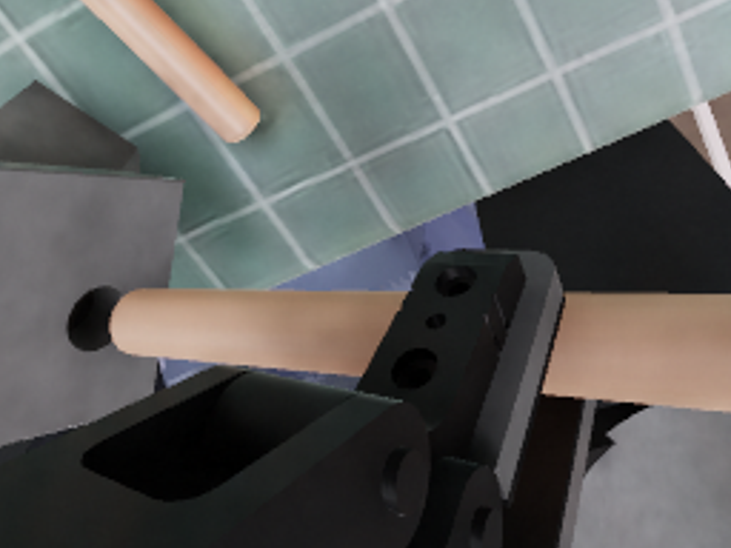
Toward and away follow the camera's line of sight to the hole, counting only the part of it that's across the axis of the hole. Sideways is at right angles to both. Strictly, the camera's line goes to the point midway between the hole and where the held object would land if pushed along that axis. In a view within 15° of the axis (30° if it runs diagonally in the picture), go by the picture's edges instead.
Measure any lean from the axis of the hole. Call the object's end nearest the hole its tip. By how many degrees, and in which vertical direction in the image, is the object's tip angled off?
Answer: 12° down

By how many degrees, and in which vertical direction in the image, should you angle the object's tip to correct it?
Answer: 12° up

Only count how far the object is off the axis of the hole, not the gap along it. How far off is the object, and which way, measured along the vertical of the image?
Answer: 3 mm toward the top

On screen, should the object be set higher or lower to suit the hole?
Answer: lower
